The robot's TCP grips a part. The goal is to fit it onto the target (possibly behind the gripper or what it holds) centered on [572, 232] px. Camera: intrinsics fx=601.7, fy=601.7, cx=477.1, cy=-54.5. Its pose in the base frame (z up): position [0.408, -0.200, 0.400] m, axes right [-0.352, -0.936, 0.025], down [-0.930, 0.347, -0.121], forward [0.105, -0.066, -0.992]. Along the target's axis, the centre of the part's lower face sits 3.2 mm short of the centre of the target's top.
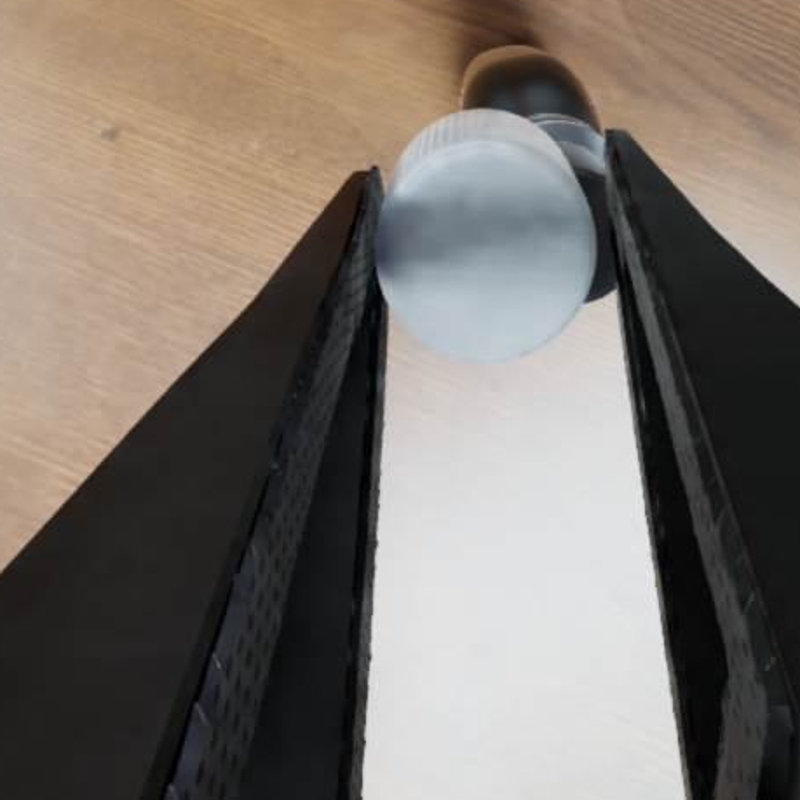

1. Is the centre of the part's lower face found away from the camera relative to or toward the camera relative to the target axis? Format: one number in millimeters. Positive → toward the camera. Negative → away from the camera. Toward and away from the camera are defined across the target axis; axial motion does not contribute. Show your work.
Leading end at (482, 204), target at (572, 232)
Gap along the axis ≈ 3.2 mm
Pushed straight on, it lands at (481, 198)
Its miss has a component of 63.0 px toward the camera
Scale that way ≈ 6.42 px/mm
Offset = 63.0 / 6.42 = 9.8 mm
Final answer: 9.8
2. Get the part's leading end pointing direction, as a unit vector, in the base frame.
[0.07, -0.03, -1.00]
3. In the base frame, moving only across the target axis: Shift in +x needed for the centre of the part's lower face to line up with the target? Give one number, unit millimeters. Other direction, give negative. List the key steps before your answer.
Move right ≈ 12.3 mm, along [-0.03, -1.00, 0.00]
Move away from the camera ≈ 9.8 mm, along [-1.00, 0.03, 0.00]
x: 12.3 × -0.03 + 9.8 × -1.0 = -10.2 mm
Final answer: -10.2
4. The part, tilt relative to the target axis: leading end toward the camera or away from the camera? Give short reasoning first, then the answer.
If it were straight, the part would be seen about 16° from end-on
It's seen about 21° from end-on
Its rear end leans 21 - 16 = 5° away from the camera, so its leading end points toward the camera
Final answer: Toward
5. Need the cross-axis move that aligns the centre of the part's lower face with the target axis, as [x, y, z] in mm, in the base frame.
[-10.2, -11.9, 0.0]
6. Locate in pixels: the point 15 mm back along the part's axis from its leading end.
(486, 248)
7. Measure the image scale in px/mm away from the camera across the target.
6.5
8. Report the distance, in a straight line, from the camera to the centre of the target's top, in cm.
10.9 cm
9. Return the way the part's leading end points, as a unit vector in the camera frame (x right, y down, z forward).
[-0.02, 0.04, 1.00]
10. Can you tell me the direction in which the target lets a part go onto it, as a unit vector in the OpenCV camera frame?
[-0.03, 0.12, 0.99]
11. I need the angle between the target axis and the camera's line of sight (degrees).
21°
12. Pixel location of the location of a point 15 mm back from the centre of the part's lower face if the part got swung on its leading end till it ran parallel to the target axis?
(486, 239)
